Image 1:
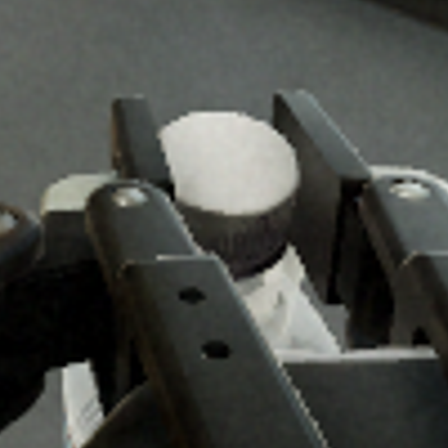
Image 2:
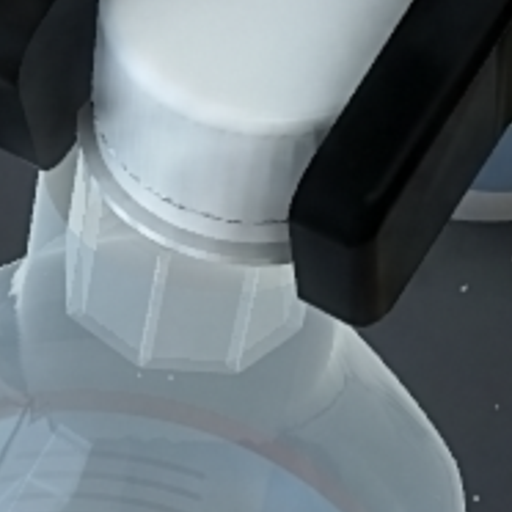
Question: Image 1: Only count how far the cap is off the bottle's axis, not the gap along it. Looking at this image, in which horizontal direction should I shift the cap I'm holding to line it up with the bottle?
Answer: To the right.

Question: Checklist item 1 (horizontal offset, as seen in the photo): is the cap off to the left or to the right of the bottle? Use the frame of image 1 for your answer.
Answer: Left

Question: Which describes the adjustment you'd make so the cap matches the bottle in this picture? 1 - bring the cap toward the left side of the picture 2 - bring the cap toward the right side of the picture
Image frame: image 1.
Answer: 2

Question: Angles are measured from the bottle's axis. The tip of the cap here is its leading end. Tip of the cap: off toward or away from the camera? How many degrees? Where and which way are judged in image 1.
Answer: Toward, 5.6°

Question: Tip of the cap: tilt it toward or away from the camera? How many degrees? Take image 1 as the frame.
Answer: Away, 5.6°
